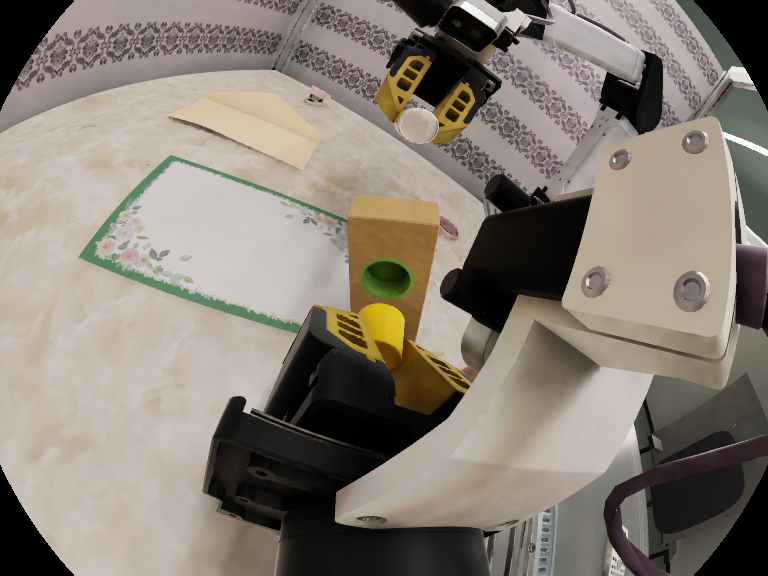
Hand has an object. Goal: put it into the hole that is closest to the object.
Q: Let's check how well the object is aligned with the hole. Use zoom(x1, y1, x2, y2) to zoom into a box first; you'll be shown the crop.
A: zoom(300, 220, 460, 380)
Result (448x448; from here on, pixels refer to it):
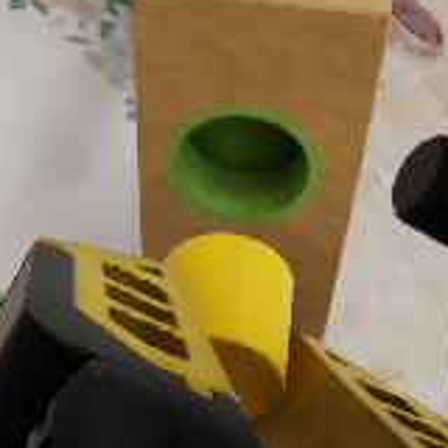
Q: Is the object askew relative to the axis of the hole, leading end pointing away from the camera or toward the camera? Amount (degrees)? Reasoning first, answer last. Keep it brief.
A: If it were straight, the object would be seen about 50° from end-on
It's seen about 46° from end-on
Its tail end leans 50 - 46 = 4° toward the camera, so its leading end points away from the camera
Answer: away, 4 deg
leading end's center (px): [227, 281]
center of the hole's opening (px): [242, 168]
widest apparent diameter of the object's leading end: 130 px
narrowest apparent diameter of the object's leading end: 89 px
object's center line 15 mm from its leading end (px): [218, 340]
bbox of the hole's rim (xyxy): [175, 115, 309, 215]
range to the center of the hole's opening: 18.5 cm
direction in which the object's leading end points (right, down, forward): [0.10, -0.64, 0.77]
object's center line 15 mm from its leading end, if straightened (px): [218, 343]
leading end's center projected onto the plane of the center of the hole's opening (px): [244, 159]
